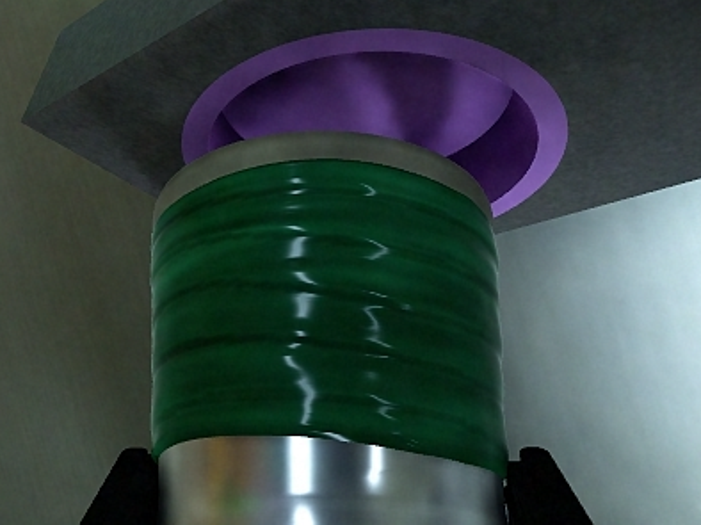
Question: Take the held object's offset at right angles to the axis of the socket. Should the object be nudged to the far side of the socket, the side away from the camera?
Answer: No
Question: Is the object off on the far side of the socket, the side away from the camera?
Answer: Yes
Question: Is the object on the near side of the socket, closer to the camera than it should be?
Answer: No
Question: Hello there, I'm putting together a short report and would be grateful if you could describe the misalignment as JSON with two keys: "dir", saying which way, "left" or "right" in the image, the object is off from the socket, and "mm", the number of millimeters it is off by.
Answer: {"dir": "left", "mm": 9.3}
